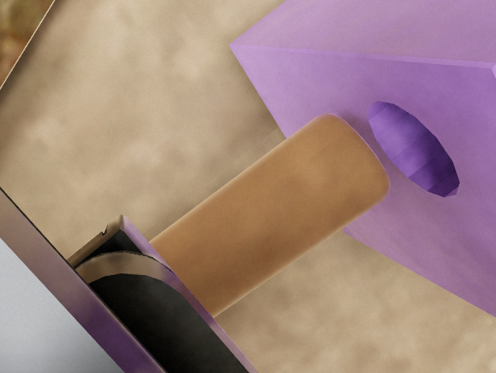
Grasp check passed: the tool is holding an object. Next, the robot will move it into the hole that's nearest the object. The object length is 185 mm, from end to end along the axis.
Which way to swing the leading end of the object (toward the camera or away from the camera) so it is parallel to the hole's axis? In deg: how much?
Away, 11°
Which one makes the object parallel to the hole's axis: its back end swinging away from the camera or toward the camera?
Toward
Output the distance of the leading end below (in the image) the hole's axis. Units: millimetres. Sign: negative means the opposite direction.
-5
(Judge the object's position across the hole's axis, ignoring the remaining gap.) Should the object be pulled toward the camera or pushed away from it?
pulled
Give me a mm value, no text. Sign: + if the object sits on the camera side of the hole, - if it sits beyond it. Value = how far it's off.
-6
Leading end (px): [363, 147]
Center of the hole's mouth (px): [411, 149]
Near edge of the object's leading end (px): [369, 141]
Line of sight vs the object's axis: 81°
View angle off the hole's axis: 68°
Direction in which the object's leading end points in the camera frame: [0.78, -0.59, -0.22]
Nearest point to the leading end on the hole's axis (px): [393, 162]
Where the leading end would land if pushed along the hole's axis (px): [379, 135]
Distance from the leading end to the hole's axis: 8 mm
